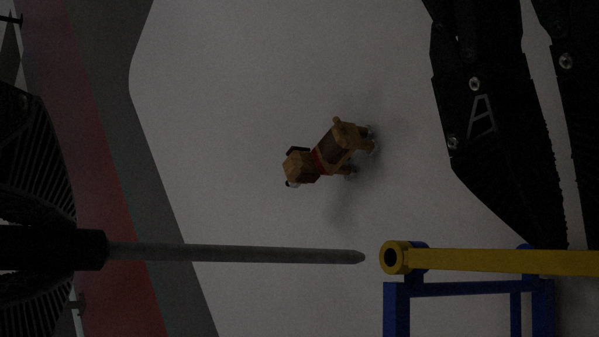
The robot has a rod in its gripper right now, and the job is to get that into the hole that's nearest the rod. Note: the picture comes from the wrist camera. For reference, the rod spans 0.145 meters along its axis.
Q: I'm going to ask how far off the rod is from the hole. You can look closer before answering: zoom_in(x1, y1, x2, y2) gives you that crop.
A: zoom_in(290, 210, 400, 320)
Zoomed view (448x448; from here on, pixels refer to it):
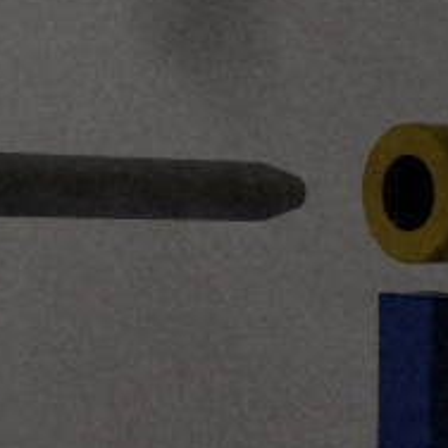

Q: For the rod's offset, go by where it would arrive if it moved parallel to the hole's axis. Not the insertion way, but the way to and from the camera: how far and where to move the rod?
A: 10 mm closer to the camera

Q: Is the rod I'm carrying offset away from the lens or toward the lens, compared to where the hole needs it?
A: It's offset away from the lens.

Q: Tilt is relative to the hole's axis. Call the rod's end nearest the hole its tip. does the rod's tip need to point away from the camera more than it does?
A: no

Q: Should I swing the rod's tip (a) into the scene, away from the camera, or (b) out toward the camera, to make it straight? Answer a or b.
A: b

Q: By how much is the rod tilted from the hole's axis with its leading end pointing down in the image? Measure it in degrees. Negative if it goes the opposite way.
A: 1.0

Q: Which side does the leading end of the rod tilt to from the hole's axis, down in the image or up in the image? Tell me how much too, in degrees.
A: 1.0° down
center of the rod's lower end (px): (294, 192)
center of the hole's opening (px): (407, 193)
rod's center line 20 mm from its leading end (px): (142, 188)
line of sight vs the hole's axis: 46.6°
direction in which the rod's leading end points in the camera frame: [0.80, 0.10, 0.60]
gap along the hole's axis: 6 mm
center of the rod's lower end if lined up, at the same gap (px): (361, 192)
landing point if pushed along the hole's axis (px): (340, 192)
